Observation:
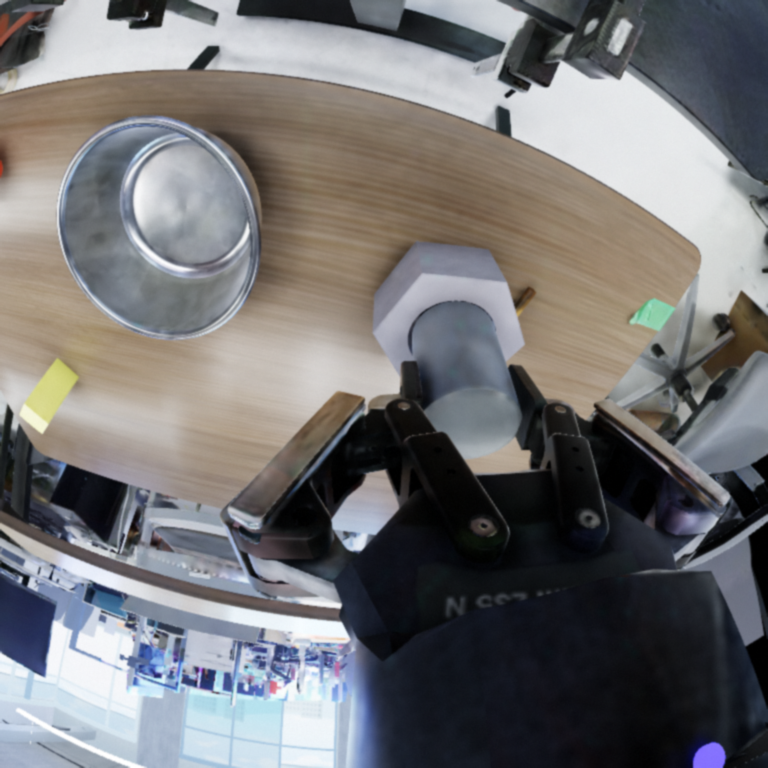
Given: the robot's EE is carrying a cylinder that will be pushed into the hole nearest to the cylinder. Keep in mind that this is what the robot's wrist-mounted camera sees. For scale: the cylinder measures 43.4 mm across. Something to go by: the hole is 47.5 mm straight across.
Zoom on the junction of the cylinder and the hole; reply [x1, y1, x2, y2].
[350, 250, 570, 470]
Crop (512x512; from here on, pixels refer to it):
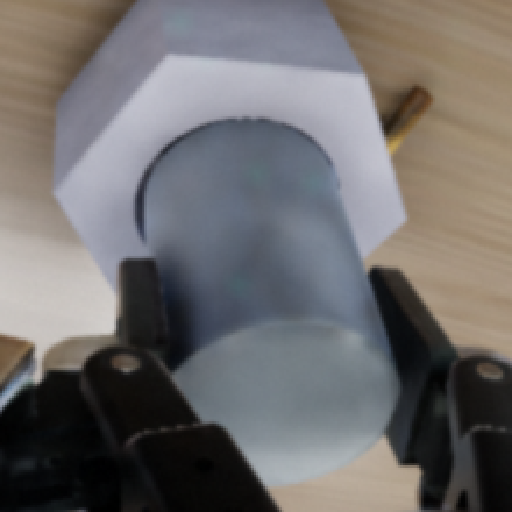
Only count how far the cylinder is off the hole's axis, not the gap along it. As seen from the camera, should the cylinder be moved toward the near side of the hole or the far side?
far
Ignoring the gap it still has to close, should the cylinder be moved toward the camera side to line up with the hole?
No
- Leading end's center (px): (240, 202)
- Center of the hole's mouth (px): (238, 206)
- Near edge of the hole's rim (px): (217, 120)
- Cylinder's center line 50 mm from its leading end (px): (270, 364)
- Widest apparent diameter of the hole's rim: 207 px
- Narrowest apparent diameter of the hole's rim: 164 px
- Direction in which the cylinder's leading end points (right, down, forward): [0.03, -0.68, 0.73]
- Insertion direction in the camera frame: [0.00, -0.69, 0.72]
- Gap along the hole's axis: 1.8 mm
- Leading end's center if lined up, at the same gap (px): (239, 211)
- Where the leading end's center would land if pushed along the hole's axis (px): (239, 197)
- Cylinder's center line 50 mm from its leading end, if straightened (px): (276, 367)
